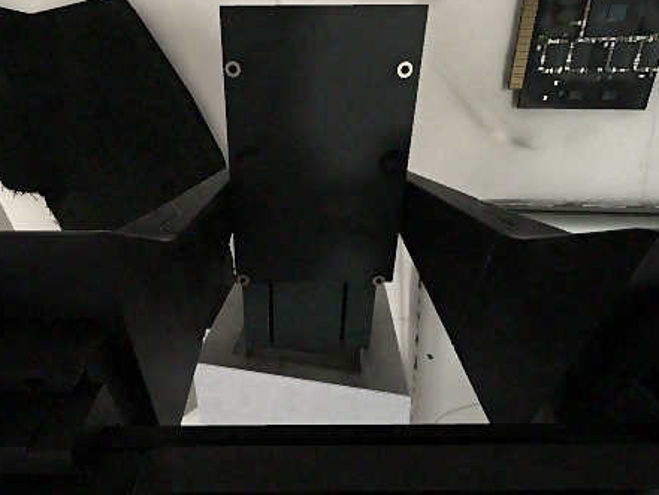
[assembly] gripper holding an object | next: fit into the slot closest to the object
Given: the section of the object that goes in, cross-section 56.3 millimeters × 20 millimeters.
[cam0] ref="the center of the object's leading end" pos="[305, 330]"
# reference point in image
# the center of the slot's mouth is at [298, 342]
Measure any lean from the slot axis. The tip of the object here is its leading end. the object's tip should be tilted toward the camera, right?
yes
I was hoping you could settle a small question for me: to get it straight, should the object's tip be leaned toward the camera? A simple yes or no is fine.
Yes
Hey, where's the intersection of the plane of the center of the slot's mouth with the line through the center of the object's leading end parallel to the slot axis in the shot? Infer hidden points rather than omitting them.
[305, 334]
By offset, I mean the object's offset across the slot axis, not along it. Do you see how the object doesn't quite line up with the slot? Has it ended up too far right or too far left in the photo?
It's ended up too far right.
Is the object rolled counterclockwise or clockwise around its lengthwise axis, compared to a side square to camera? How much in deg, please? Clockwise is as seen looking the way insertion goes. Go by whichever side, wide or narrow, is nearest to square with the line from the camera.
counterclockwise, 7°
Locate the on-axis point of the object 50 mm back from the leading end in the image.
[307, 240]
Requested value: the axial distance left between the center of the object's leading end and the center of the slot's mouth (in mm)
2.4 mm
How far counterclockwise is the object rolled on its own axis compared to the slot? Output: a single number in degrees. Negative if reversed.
12
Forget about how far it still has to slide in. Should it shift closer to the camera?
Yes
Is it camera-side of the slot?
No.
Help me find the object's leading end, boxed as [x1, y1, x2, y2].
[245, 313, 369, 349]
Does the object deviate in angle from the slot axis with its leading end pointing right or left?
left
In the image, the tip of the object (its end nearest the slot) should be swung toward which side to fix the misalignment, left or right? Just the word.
right
